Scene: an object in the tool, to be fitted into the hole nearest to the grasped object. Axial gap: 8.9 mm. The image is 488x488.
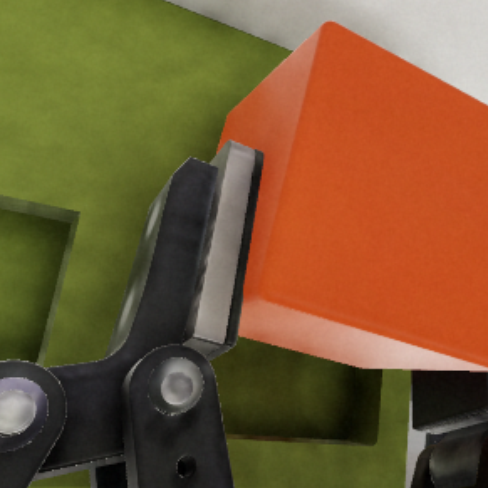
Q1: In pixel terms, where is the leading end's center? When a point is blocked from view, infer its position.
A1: (295, 241)
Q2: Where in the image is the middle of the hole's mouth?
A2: (301, 331)
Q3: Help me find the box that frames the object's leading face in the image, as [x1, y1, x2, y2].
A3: [165, 111, 394, 369]
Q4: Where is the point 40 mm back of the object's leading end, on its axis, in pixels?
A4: (391, 206)
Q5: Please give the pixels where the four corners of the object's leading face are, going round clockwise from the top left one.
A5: (226, 111), (394, 183), (363, 369), (165, 318)
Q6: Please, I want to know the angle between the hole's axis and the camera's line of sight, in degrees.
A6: 27°
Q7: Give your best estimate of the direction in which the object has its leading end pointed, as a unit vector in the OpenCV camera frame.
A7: [-0.52, 0.24, 0.82]
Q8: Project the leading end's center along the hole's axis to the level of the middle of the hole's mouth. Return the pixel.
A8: (279, 247)
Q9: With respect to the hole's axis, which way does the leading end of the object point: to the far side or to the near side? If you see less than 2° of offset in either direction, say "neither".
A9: neither
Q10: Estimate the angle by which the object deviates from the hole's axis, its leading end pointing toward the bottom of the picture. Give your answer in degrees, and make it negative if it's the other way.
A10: 1
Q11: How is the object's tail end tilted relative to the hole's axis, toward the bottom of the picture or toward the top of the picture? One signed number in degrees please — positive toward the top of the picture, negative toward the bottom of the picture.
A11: 1
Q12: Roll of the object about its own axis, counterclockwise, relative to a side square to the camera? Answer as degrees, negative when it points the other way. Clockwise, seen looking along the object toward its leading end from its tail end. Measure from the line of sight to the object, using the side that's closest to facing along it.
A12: -36
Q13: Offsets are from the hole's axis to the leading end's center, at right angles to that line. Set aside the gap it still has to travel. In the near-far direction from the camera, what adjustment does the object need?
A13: Move it farther from the camera.
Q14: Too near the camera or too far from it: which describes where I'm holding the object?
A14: Too near the camera.
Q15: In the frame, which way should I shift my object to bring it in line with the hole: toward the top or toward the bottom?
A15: bottom
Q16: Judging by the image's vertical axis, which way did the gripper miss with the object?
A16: Up
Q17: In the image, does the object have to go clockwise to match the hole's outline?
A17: No.
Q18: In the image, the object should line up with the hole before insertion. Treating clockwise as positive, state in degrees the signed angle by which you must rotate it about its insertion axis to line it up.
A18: -6°
